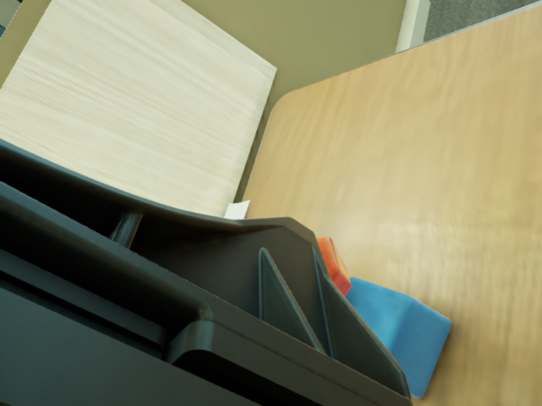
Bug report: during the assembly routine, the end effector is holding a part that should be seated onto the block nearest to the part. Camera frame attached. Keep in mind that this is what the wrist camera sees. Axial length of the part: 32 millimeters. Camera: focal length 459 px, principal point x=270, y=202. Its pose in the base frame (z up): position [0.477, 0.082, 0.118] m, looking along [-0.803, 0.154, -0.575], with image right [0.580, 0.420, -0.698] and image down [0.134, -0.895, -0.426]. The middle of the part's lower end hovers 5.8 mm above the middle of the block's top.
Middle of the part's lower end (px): x=336, y=286
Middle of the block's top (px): x=360, y=323
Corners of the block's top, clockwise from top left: x=348, y=273, x=410, y=295, x=374, y=384, x=315, y=349
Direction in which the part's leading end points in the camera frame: [0.75, 0.43, 0.51]
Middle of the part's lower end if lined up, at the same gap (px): x=350, y=319
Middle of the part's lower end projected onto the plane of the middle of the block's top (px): x=345, y=291
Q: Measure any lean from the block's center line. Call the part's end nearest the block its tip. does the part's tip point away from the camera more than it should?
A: no
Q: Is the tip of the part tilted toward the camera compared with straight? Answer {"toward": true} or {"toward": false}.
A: {"toward": true}
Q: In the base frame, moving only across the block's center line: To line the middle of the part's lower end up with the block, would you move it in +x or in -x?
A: +x
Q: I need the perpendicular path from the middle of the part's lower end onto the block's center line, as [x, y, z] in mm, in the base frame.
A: [11.9, -8.4, 0.0]
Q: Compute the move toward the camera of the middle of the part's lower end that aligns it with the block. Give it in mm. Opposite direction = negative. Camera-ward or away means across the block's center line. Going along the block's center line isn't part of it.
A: 12.2
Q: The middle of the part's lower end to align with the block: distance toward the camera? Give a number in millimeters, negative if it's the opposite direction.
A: 12.2
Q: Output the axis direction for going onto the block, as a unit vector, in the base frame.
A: [0.00, 0.00, -1.00]
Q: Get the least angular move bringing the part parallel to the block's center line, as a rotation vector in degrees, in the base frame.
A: [0, 5, 0]
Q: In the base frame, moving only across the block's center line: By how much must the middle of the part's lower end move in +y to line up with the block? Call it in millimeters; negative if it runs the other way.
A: -8.4
